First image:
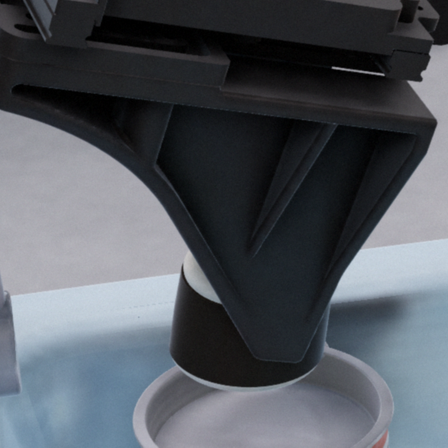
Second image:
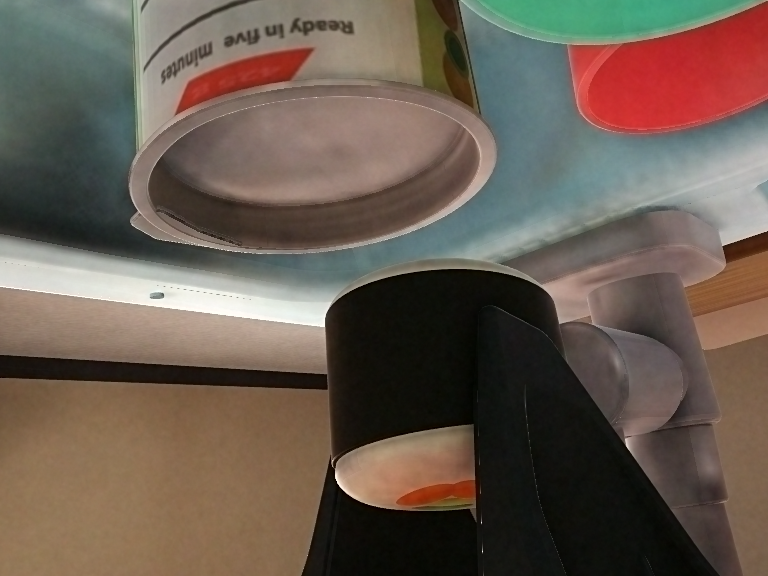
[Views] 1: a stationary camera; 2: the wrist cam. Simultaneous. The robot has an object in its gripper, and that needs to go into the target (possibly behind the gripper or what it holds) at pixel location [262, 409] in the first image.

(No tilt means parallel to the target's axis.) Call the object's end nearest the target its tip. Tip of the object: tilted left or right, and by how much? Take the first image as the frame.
Left by 10.1°
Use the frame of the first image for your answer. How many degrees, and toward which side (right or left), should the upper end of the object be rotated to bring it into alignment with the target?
10.1° to the left
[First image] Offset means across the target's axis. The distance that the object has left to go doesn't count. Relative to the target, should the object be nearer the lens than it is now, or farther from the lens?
Farther
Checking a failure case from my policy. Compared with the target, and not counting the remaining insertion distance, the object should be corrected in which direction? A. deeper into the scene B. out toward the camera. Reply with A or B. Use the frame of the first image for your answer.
A
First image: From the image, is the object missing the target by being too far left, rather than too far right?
Yes
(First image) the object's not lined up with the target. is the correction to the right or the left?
to the right
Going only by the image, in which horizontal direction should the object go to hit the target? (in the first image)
Rightward
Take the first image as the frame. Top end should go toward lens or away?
away
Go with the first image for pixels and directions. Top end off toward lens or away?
toward
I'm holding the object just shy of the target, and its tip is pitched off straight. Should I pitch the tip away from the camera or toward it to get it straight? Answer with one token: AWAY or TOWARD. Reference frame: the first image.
TOWARD
